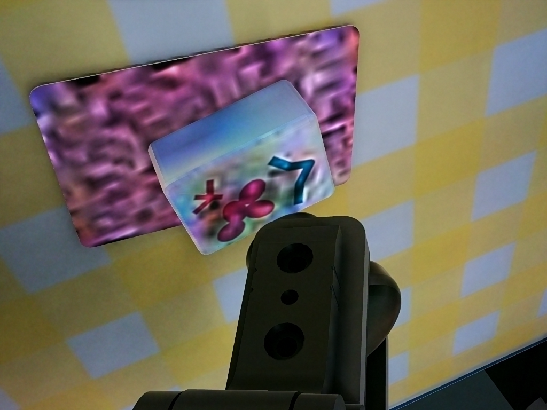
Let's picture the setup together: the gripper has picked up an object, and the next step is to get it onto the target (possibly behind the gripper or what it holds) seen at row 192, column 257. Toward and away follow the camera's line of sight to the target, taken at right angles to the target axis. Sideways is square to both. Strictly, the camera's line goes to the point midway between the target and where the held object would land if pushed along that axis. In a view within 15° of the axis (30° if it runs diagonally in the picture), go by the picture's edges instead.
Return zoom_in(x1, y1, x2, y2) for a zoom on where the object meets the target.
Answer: zoom_in(50, 0, 350, 300)
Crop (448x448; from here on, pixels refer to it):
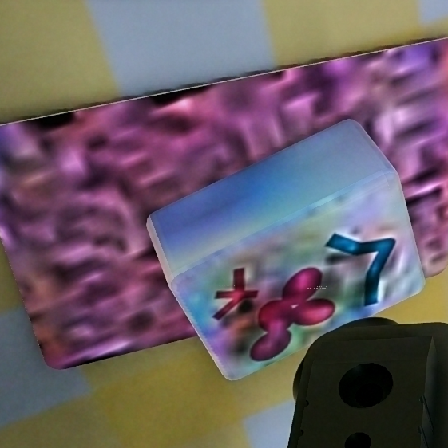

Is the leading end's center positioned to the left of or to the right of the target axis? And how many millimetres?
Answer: Left, 0.5 mm

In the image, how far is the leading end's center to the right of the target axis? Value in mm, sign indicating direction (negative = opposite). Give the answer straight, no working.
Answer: -0.5

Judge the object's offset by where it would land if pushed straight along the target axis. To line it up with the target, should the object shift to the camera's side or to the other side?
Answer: the other side
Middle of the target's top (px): [310, 287]
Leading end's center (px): [350, 367]
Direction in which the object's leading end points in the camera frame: [-0.43, -0.60, 0.68]
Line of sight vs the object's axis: 51°

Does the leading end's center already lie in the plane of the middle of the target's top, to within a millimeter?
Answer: No
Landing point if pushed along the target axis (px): [306, 286]
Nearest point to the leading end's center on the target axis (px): [354, 367]
